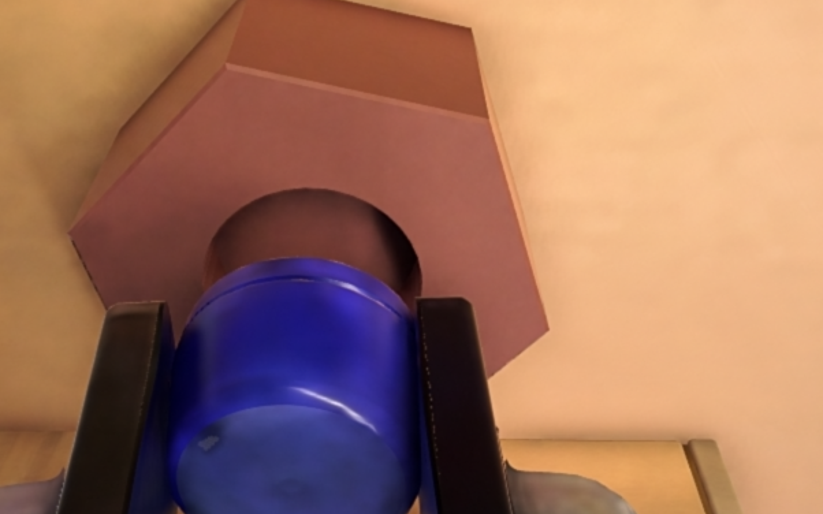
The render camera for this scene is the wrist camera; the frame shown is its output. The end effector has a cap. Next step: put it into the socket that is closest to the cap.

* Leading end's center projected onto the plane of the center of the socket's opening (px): (314, 250)
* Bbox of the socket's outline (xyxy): [202, 187, 422, 373]
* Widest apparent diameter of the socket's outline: 220 px
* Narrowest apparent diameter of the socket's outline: 184 px
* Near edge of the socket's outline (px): (322, 188)
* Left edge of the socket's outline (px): (201, 272)
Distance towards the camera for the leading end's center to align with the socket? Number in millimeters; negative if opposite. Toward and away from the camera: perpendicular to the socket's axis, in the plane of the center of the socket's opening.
-5.8
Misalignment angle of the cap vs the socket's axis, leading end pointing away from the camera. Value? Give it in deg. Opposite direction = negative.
-6
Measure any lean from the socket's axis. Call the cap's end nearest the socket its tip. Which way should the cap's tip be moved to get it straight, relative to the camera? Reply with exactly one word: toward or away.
away
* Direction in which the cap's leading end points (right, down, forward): [0.03, -0.56, 0.83]
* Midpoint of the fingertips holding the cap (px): (296, 355)
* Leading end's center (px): (303, 346)
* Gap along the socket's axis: 22.7 mm
